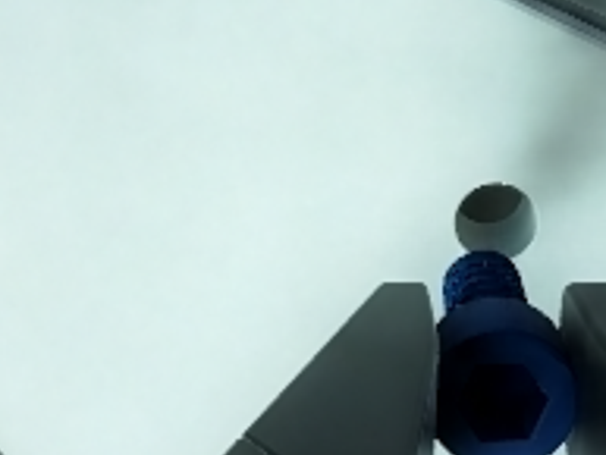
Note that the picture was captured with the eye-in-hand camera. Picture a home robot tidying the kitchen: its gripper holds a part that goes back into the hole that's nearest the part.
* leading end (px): (481, 285)
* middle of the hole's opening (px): (496, 222)
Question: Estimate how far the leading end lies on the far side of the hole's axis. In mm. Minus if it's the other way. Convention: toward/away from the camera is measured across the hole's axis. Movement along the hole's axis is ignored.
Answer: 2.5
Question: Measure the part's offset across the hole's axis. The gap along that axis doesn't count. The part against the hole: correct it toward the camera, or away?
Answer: toward the camera
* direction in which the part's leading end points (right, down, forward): [0.04, -0.24, 0.97]
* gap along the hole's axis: 11.5 mm
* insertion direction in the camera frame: [0.03, -0.25, 0.97]
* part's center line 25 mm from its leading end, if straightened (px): (502, 389)
